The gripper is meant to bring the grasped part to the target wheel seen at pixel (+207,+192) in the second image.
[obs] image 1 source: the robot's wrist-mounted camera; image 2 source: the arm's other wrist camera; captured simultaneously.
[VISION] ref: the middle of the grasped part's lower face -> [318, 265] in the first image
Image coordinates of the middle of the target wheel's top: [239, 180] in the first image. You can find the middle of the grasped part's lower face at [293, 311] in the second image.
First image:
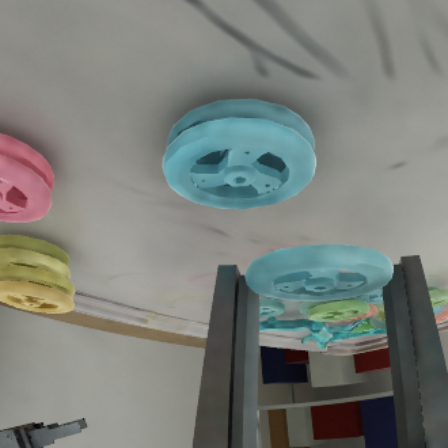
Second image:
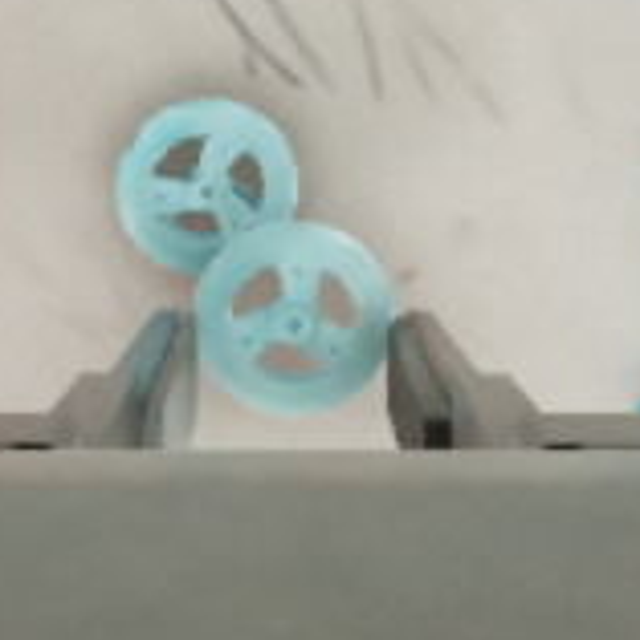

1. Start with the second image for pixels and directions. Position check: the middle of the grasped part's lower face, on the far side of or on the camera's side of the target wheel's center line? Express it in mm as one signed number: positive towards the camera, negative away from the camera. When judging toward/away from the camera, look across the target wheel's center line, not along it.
-15.3
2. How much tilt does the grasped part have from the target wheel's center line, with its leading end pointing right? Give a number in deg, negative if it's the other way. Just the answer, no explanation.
+4
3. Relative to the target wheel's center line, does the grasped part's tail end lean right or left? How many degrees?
Left, 4 degrees
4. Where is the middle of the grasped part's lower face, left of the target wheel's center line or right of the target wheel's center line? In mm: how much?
Right, 12.7 mm
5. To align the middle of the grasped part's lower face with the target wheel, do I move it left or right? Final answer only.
Left
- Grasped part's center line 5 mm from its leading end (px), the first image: [319, 288]
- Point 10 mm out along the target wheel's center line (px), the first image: [241, 226]
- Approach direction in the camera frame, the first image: [-0.09, -0.82, 0.57]
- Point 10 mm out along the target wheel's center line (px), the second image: [205, 212]
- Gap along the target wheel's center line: 14.4 mm
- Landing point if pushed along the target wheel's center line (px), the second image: [287, 273]
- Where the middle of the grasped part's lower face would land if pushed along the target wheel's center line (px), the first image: [311, 204]
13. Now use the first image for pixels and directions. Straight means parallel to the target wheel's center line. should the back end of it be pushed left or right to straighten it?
right
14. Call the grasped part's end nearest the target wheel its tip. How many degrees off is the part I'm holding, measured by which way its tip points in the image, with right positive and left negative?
4°
